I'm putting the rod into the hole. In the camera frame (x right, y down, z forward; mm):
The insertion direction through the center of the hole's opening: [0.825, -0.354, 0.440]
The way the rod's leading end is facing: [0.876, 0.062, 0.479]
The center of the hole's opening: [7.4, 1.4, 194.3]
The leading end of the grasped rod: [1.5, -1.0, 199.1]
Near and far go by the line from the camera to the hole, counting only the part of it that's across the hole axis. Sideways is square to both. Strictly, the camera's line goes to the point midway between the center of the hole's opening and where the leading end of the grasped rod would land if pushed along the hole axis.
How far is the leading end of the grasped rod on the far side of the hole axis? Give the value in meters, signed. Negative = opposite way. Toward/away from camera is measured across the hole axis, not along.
0.0063

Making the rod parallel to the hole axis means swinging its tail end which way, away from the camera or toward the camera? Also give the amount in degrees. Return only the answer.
6° away

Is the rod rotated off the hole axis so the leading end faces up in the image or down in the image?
Down

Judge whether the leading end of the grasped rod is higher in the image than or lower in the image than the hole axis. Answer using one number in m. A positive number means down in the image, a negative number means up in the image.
-0.0046
